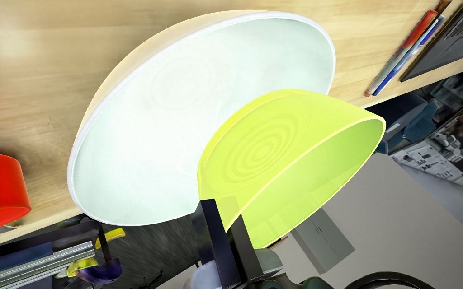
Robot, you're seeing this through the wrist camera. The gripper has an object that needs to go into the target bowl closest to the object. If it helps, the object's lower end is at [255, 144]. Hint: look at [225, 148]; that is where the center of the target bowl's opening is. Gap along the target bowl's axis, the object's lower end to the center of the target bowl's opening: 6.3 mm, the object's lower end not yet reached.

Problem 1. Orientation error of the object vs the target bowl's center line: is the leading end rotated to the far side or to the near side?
far side

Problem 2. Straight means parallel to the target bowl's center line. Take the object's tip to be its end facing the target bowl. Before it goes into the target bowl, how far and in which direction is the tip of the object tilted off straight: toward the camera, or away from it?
5° away from the camera

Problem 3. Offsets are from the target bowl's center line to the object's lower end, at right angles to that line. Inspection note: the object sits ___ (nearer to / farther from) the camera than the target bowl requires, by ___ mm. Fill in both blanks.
Farther from, 9 mm

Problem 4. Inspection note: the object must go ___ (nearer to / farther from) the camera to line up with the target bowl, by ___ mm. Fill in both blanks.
Nearer to, 9 mm

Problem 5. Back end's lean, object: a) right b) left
a

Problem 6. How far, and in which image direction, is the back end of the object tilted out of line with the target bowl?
3° to the right

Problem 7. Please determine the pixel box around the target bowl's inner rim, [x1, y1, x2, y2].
[74, 18, 331, 222]

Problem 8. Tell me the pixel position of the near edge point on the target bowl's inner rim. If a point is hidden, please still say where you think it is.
[149, 63]

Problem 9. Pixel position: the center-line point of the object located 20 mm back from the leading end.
[274, 165]

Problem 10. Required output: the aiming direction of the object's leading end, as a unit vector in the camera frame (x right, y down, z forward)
[-0.53, -0.66, 0.53]

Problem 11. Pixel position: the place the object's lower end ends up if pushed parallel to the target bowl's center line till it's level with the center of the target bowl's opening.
[250, 138]
